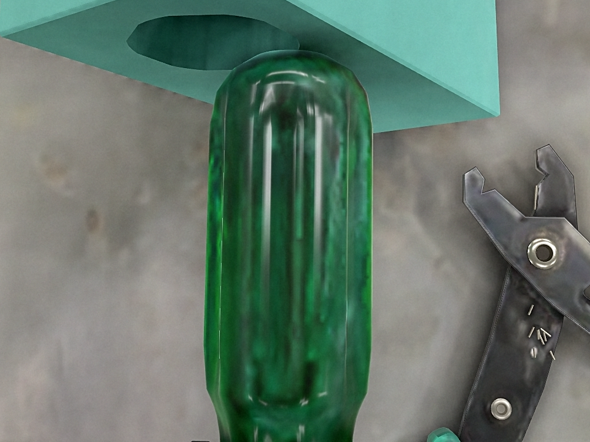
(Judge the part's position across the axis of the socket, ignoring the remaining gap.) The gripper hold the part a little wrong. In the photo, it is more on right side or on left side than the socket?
Right side
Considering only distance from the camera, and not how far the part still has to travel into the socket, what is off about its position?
It is too far from the camera
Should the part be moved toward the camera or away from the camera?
toward the camera
